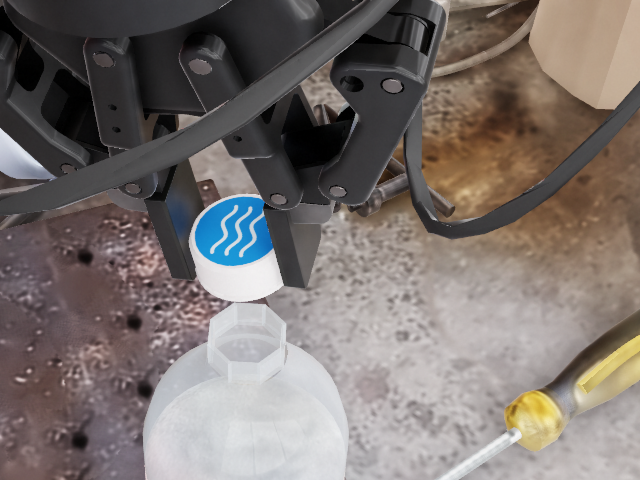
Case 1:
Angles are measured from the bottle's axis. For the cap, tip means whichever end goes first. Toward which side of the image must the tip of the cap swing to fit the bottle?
Left

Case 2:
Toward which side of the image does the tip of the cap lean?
Right

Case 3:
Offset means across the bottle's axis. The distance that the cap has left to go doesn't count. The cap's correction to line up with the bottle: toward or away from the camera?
Toward
